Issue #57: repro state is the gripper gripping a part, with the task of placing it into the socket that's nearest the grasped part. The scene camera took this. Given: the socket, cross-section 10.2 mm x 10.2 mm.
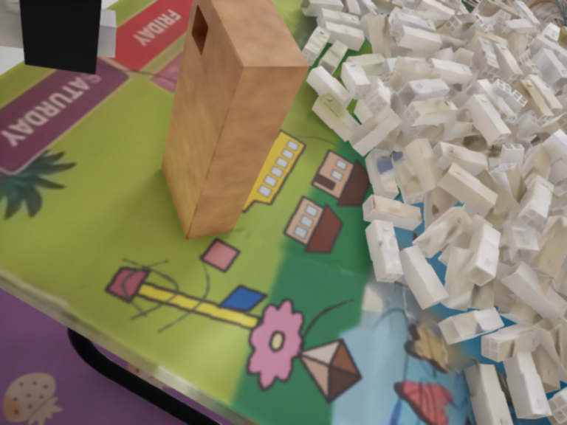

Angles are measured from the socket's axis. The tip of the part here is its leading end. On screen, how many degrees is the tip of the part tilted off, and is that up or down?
7°, down

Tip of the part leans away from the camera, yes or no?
No

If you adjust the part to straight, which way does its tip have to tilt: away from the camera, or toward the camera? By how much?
Away from the camera, 8 degrees

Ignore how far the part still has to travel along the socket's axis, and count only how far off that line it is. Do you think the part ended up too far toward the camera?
Yes

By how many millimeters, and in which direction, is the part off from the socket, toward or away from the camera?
2.7 mm toward the camera

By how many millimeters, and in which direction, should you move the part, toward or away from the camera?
2.7 mm away from the camera

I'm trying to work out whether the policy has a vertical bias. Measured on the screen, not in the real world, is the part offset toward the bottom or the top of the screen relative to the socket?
Bottom
